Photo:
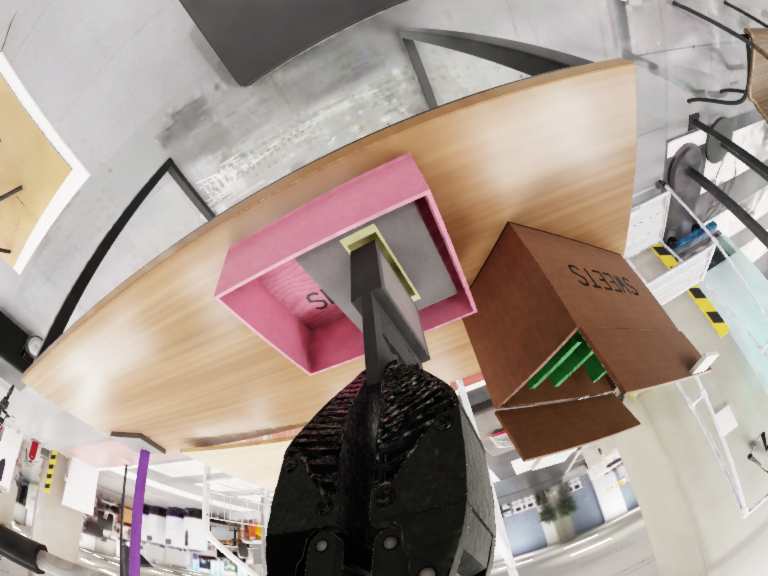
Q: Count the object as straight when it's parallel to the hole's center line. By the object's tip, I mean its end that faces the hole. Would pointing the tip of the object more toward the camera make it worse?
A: No
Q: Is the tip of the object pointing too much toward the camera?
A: No
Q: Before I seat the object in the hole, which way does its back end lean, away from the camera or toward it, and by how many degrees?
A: Toward the camera, by 9 degrees.
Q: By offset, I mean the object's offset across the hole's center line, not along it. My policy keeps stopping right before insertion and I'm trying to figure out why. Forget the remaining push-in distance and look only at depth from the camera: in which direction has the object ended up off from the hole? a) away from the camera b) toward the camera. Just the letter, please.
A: a
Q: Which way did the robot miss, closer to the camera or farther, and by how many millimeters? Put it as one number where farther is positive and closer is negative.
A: +3.3 mm
